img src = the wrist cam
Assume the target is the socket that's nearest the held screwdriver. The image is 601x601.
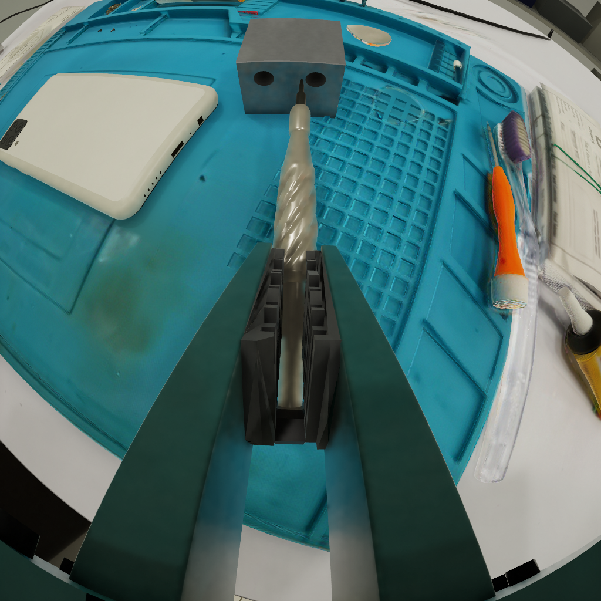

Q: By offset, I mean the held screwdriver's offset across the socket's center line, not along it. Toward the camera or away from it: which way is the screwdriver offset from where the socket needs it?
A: Toward

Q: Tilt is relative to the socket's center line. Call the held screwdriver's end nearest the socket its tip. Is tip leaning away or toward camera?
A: toward

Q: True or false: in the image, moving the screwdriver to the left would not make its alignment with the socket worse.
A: False

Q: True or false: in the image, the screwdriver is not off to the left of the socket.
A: False
